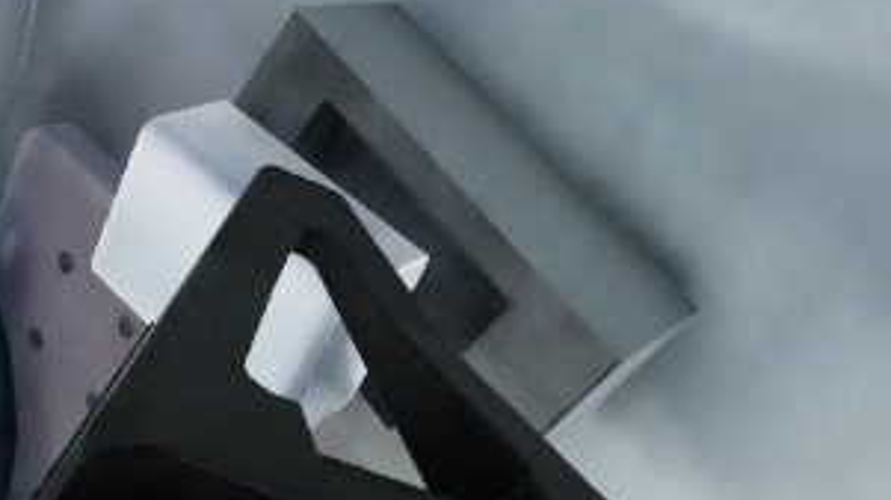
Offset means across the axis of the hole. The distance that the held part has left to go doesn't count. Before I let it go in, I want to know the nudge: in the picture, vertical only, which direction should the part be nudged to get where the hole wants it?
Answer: Down
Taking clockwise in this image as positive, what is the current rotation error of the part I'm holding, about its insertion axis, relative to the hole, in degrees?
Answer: -10°
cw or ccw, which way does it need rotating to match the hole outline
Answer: cw
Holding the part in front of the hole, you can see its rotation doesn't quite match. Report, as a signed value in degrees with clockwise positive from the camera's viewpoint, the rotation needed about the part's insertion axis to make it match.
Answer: +10 degrees
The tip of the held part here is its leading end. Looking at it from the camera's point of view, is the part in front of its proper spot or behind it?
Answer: behind
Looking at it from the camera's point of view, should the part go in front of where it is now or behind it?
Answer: front
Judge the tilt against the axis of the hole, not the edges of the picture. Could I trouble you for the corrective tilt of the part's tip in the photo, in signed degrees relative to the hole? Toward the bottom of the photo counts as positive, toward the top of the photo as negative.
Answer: +5°
